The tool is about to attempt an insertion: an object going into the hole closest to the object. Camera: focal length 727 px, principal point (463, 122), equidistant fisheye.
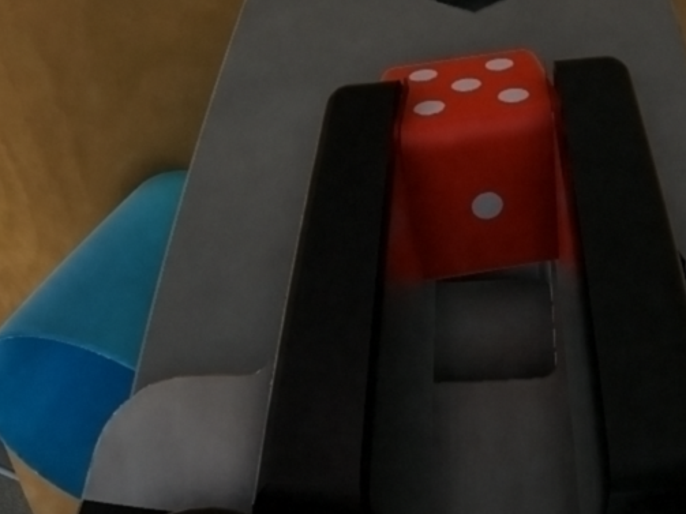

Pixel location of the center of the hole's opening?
(475, 309)

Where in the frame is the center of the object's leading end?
(482, 229)

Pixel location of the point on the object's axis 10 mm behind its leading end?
(472, 138)

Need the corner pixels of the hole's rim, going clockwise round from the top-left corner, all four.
(403, 248), (548, 239), (557, 377), (395, 383)

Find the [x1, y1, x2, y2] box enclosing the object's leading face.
[400, 177, 578, 290]

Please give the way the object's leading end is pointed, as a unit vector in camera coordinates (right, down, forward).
[0.10, 0.89, 0.45]

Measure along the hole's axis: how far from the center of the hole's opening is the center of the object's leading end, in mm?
16.5 mm

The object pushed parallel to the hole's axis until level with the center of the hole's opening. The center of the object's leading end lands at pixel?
(496, 306)

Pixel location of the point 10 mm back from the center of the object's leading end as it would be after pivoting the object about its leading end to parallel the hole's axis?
(471, 165)

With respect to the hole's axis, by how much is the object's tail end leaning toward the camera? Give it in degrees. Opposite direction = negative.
-21.0

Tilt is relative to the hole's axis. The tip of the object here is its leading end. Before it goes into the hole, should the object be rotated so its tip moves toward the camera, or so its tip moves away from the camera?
It should be rotated so its tip moves away from the camera.

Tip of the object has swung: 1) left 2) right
1

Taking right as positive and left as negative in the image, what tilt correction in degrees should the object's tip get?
3.7°

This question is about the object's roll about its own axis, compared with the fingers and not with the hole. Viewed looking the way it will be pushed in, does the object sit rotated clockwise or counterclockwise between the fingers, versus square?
counterclockwise

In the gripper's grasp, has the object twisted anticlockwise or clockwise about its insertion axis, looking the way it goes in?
Anticlockwise

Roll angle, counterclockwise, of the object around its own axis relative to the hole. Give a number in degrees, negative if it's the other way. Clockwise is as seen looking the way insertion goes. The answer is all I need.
9.9

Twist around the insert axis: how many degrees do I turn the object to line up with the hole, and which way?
9.9°, clockwise

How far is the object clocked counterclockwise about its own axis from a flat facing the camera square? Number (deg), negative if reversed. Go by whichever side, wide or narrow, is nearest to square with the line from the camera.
4.6
